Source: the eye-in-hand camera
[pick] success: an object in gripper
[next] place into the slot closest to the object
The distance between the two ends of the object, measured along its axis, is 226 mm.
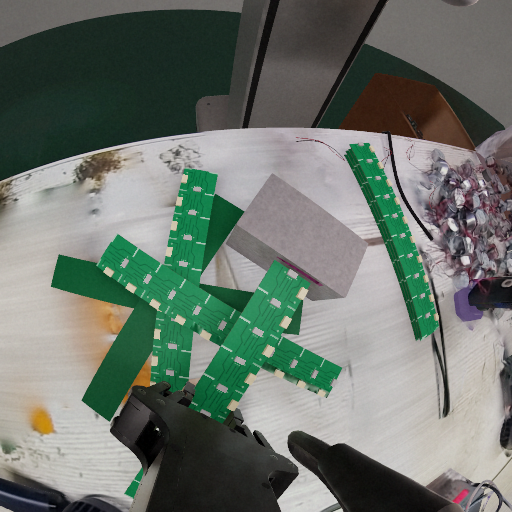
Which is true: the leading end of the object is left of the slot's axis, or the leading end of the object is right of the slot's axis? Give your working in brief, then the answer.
Leading end at [293, 271], slot at [300, 271]
Gap along the axis ≈ 2.8 mm
Pushed straight in, it lands at [295, 268]
Its miss has a component of 5.9 px left
Scale that way ≈ 1.45 px/mm
Offset = 5.9 / 1.45 = 4.1 mm
So: left
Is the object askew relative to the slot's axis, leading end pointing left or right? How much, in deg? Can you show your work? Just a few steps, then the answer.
Leading end at [293, 271]
50 mm back along its center line: [255, 335]
If it were straight, that would be at [256, 335]
The difference has a component of 1.3 px left
At about 1.54 px/mm, that's 1.3 / 1.54 = 0.8 mm
Its tail end leans asin(0.8 / 50) = 1° that way, so its leading end points right
So: right, 1°
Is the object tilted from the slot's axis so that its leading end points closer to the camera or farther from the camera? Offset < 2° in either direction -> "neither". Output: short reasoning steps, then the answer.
If it were straight, the object would be seen about 71° from end-on
It's seen about 75° from end-on
Its tail end leans 75 - 71 = 4° farther from the camera, so its leading end points closer to the camera
So: closer
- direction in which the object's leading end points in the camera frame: [0.52, -0.82, 0.23]
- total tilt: 4°
